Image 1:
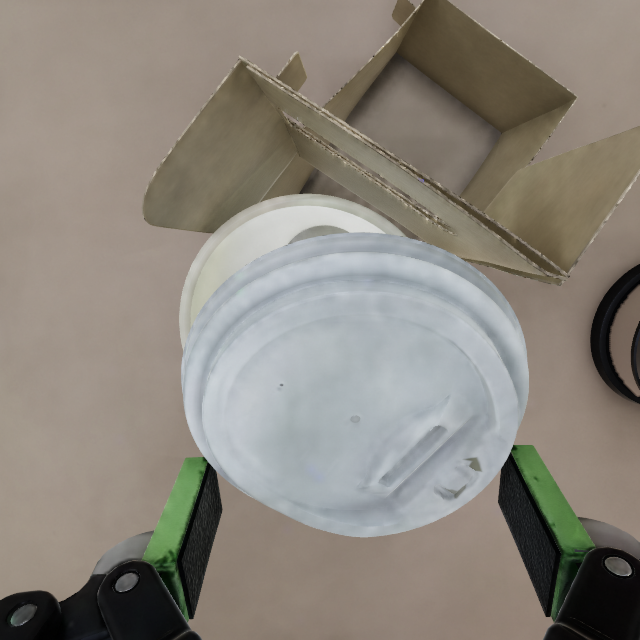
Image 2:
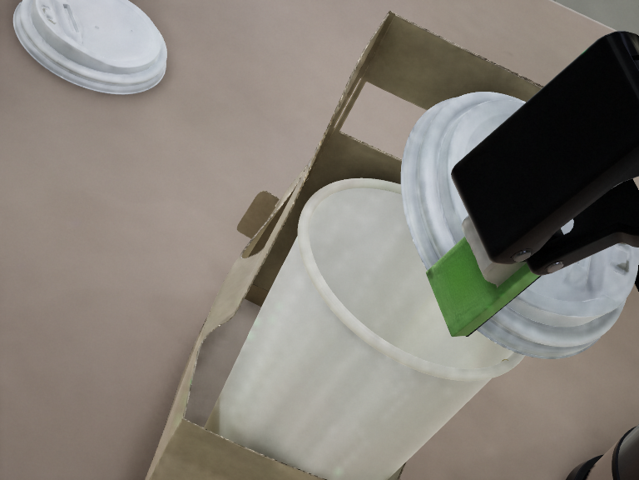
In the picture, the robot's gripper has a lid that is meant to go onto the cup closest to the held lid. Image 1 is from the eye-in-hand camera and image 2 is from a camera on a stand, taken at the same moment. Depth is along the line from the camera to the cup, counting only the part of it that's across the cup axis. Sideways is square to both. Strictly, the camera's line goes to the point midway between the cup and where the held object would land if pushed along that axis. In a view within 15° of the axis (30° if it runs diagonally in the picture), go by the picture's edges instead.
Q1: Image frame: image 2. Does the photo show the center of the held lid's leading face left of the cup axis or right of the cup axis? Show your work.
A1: Leading end at x=514, y=224, cup at x=421, y=269
Gap along the axis ≈ 33.1 mm
Pushed straight on, it lands at x=463, y=290
Its miss has a component of 46.1 px right
Scale that way ≈ 2.96 px/mm
Offset = 46.1 / 2.96 = 15.6 mm
Final answer: right
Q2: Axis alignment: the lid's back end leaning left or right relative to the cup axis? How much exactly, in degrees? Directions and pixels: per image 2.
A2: right, 16 degrees
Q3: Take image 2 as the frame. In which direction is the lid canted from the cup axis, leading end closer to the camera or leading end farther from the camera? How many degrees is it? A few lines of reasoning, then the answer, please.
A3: Leading end at x=514, y=224
10 mm back along its center line: x=535, y=211
If it were straight, that would be at x=531, y=202
The difference has a component of 2.8 px closer to the camera
At about 1.59 px/mm, that's 2.8 / 1.59 = 1.8 mm
Its back end leans asin(1.8 / 10) = 10° that way, so its leading end points farther from the camera
Final answer: farther, 10 degrees
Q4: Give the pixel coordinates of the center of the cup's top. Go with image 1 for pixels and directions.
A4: x=310, y=330
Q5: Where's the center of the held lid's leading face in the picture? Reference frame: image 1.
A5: x=352, y=392
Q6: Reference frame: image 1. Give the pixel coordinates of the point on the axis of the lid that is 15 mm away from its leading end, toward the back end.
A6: x=356, y=432
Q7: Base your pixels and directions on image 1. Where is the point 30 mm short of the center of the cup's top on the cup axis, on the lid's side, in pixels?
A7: x=304, y=356
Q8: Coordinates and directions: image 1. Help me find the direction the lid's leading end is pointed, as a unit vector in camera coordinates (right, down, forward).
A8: [0.00, -0.52, 0.85]
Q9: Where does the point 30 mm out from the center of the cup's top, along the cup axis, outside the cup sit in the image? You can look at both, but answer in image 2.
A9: x=465, y=208
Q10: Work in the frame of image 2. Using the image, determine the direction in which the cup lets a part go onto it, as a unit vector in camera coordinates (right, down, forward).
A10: [-0.43, 0.67, 0.60]
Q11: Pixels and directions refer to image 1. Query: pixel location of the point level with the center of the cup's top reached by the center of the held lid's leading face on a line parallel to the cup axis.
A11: x=350, y=357
